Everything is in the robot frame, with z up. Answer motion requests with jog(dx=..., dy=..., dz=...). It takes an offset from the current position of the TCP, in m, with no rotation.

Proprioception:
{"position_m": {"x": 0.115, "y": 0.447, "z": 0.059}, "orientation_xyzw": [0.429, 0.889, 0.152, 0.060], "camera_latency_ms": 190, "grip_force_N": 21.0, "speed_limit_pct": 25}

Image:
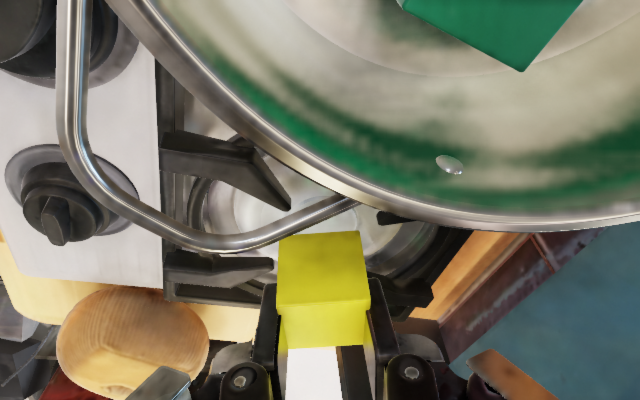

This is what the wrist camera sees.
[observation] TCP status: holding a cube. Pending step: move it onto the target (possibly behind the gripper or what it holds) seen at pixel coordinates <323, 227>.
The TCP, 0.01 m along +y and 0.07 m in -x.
jog(dx=-0.070, dy=0.010, dz=0.000)
